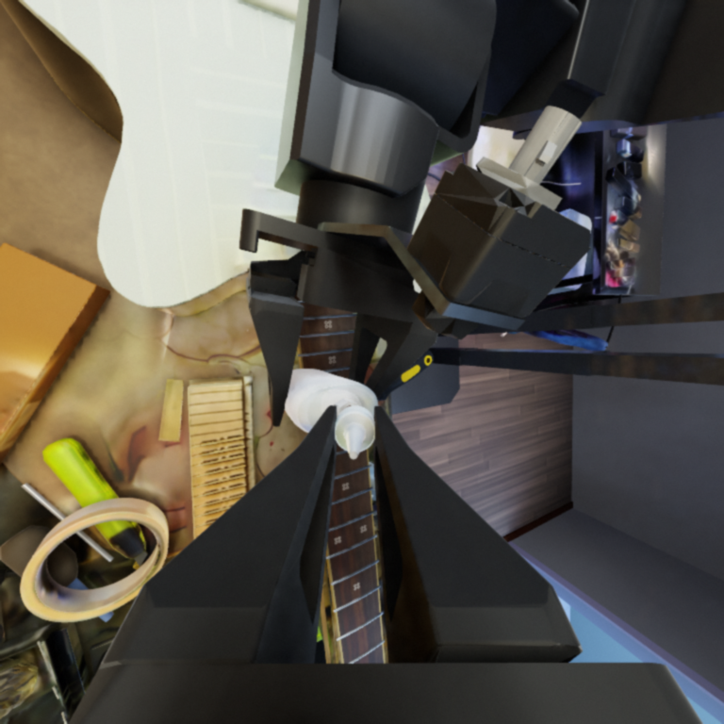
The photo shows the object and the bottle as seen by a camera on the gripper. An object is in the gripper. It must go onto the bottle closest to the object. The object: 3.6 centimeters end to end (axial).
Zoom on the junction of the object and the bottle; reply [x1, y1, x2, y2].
[320, 360, 460, 500]
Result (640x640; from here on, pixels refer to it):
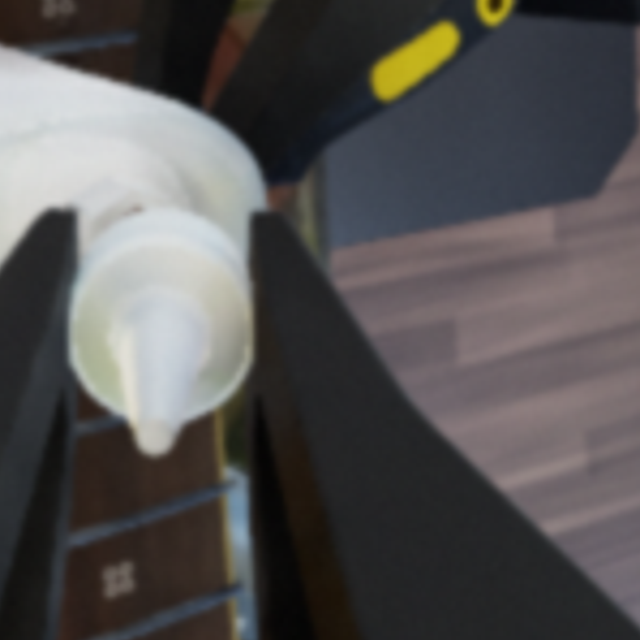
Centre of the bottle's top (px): (140, 254)
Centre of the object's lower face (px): (163, 297)
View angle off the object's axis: 14°
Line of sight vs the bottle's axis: 27°
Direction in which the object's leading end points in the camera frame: [-0.01, -0.02, 1.00]
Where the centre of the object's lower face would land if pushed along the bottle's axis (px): (138, 281)
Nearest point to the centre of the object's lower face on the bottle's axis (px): (165, 269)

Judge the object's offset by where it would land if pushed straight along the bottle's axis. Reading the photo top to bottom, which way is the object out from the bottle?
Toward the bottom

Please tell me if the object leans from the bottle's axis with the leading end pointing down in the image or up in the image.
Down

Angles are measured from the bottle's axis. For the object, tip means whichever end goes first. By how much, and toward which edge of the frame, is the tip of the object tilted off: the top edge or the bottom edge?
3° toward the bottom edge

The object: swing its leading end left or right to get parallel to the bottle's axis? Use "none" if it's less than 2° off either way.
Left

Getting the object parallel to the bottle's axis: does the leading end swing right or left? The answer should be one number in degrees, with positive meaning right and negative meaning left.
-24
